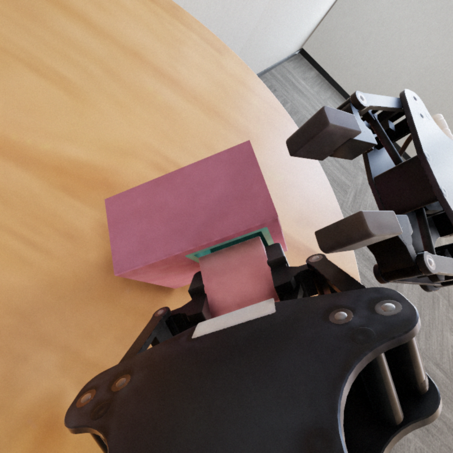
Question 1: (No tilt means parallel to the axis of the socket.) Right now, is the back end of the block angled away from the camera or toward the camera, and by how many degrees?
Toward the camera, 10.2 degrees

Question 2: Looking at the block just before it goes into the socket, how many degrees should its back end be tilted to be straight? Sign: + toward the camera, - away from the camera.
-10.2°

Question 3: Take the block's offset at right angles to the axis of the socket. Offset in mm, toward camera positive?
-3 mm

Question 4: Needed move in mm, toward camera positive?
3 mm

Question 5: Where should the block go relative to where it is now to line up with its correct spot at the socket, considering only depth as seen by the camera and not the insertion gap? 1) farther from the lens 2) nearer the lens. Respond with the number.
2
